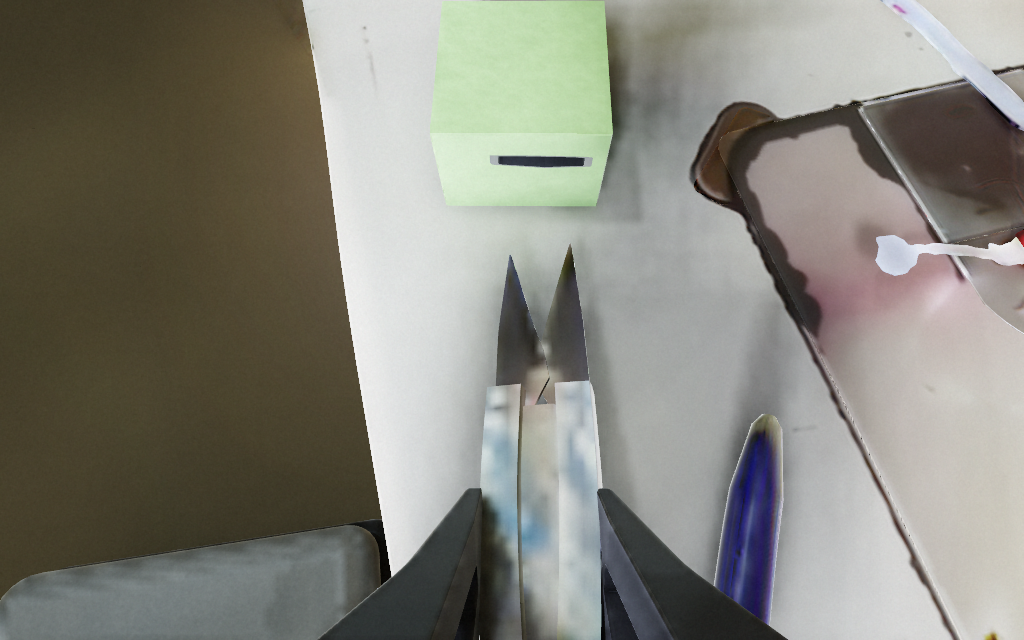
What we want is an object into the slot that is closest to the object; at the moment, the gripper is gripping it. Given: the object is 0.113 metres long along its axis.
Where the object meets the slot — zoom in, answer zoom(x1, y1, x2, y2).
zoom(240, 20, 750, 530)
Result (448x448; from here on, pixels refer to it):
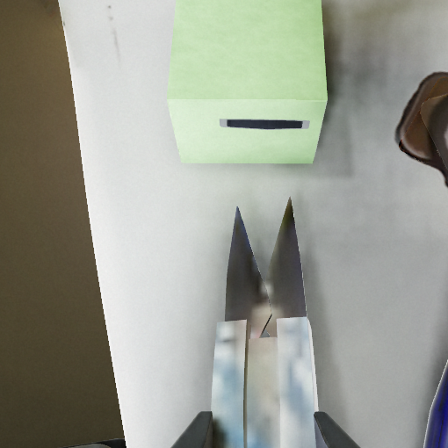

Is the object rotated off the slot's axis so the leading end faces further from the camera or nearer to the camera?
Further

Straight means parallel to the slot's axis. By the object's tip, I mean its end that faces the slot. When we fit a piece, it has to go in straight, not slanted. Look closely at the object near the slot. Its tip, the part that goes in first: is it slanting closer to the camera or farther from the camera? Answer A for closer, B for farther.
B

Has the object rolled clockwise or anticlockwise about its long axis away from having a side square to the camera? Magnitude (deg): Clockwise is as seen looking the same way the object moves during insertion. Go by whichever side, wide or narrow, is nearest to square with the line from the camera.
10.7° anticlockwise

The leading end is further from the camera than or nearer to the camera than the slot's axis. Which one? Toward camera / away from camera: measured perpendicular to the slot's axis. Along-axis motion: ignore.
Further

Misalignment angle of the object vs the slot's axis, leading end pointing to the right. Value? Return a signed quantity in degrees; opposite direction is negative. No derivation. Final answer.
-0.7

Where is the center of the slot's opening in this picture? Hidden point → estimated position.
(264, 124)

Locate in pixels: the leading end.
(263, 201)

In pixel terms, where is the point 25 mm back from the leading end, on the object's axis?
(265, 272)

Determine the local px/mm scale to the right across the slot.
3.2

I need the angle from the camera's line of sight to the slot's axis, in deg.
51.7

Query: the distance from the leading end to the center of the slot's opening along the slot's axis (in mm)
24.5

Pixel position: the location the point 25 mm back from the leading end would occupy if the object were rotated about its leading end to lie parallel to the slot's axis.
(263, 278)

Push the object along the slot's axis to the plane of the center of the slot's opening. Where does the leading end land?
(263, 135)
